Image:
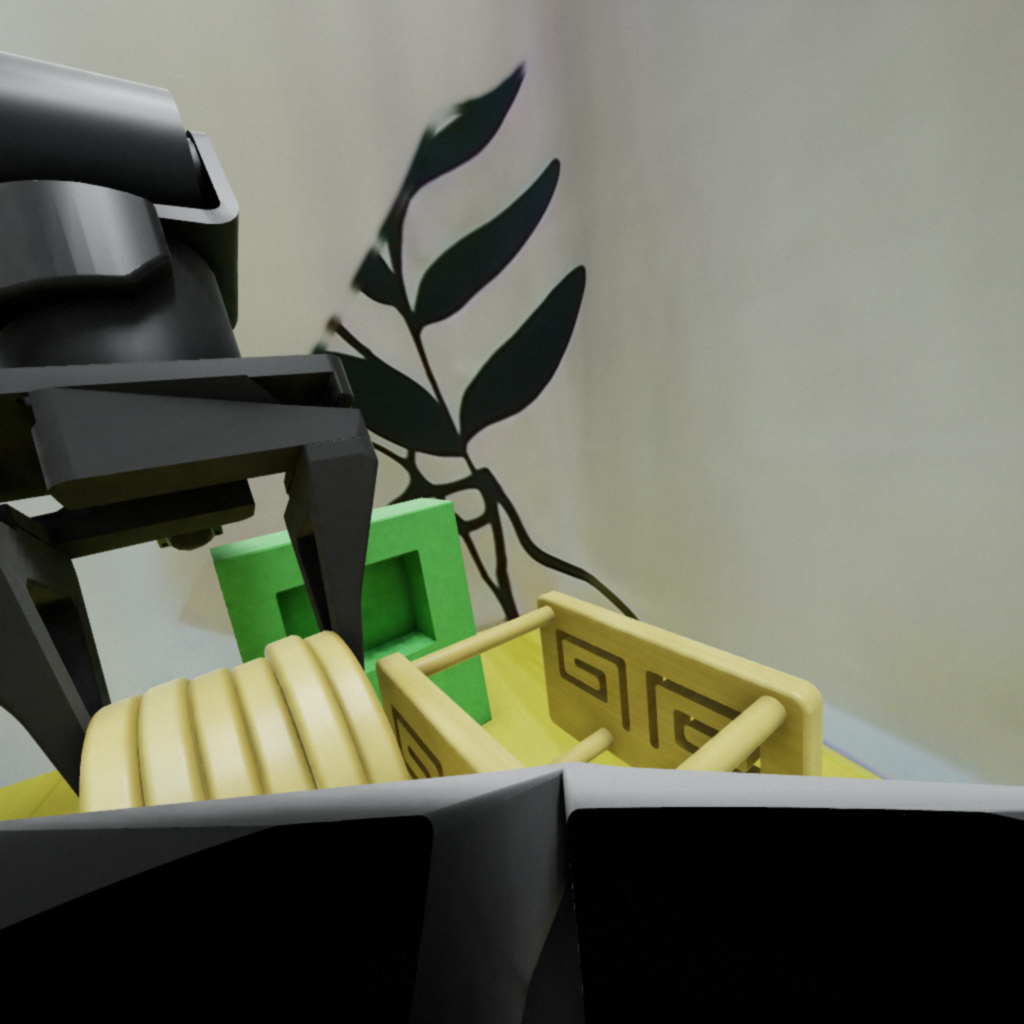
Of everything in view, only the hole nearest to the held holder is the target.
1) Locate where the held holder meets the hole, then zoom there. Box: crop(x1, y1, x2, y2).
crop(210, 460, 720, 970)
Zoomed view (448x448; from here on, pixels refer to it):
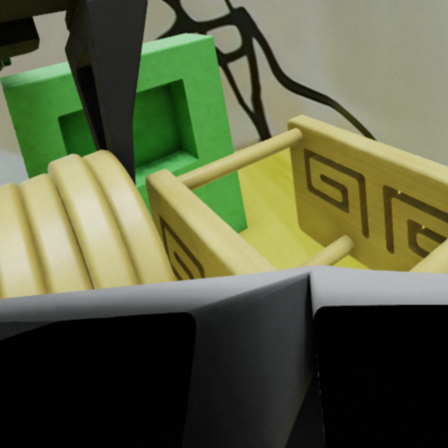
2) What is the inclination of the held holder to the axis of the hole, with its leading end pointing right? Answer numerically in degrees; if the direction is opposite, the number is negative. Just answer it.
1
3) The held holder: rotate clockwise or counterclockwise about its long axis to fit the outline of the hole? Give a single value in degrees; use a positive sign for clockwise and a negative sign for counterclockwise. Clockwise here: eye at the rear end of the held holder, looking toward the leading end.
-2
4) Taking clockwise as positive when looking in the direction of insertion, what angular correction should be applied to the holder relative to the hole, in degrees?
-2°
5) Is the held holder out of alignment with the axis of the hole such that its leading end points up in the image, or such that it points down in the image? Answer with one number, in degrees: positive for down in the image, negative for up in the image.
-1
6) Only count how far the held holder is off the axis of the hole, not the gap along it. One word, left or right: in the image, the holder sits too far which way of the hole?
right
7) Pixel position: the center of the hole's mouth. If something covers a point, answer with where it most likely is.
(135, 140)
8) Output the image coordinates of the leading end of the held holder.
(239, 201)
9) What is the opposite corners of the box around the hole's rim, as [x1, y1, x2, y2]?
[57, 78, 199, 211]
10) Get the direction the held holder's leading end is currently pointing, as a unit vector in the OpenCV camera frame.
[-0.58, -0.09, 0.81]
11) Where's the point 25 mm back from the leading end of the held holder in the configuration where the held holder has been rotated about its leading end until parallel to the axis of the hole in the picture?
(272, 225)
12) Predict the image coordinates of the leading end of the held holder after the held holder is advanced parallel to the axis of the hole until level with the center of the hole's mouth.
(155, 140)
